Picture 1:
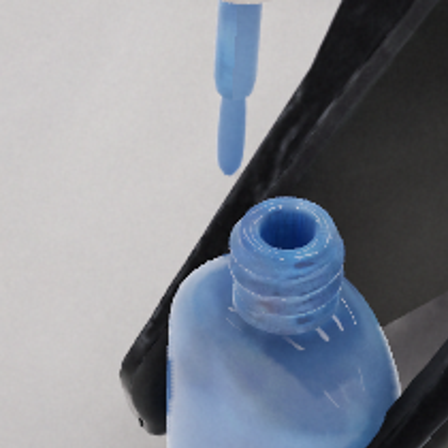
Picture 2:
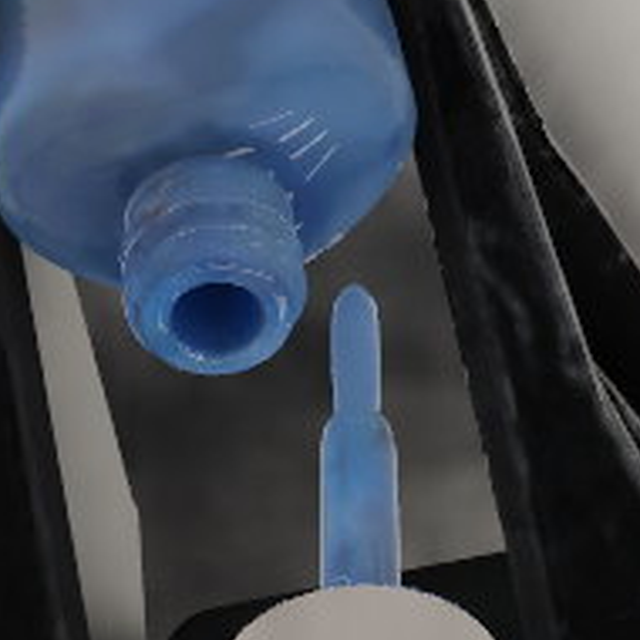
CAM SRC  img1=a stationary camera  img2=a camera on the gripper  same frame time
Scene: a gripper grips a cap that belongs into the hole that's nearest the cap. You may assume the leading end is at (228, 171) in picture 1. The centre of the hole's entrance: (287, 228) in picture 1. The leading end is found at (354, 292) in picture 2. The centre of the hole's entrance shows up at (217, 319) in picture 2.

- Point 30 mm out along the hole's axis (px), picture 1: (291, 20)
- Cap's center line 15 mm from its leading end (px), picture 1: (235, 77)
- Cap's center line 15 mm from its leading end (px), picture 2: (357, 448)
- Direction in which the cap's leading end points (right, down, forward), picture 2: [-0.06, -0.67, 0.74]
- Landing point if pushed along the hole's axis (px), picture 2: (351, 274)
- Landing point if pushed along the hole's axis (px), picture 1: (228, 184)

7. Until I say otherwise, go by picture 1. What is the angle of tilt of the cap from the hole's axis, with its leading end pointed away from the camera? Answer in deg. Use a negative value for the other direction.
4.7

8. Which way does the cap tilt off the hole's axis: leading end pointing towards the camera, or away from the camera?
Away

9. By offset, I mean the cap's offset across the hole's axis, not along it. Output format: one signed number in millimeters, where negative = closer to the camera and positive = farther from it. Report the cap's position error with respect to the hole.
7

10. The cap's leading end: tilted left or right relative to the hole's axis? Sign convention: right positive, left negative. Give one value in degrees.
-2.4
